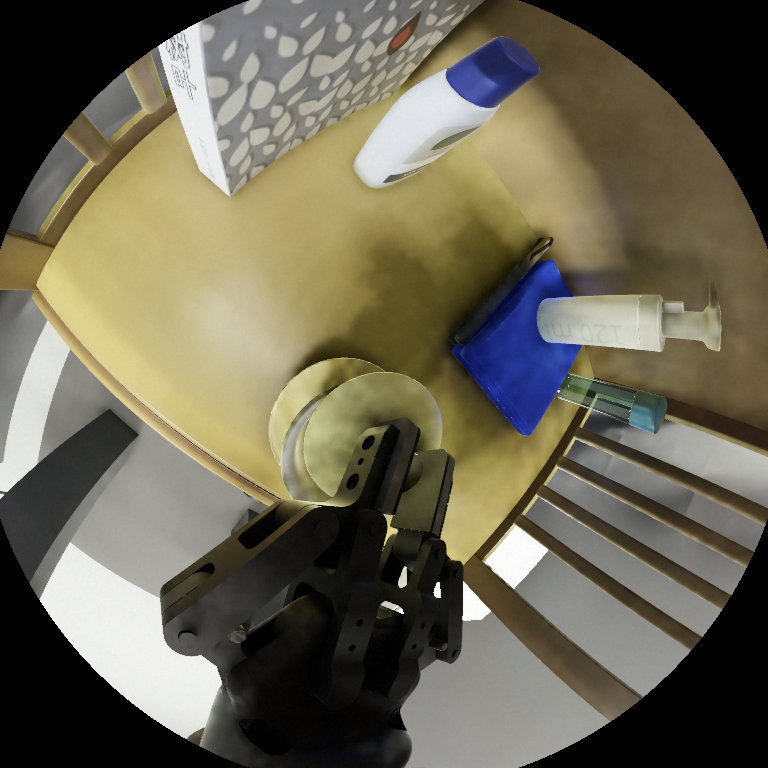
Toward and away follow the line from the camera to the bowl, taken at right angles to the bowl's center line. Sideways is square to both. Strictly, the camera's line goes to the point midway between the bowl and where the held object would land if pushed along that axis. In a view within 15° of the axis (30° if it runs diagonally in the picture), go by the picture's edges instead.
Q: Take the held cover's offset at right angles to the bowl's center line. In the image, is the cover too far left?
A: No
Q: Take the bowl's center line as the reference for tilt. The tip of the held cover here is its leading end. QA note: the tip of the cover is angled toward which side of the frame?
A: Right
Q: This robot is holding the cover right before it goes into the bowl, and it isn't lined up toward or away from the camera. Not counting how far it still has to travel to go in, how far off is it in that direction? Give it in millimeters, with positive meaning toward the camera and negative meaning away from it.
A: +6.7 mm
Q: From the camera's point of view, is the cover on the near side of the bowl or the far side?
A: The near side.
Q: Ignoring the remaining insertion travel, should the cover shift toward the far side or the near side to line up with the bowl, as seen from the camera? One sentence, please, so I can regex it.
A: It should shift toward the far side.
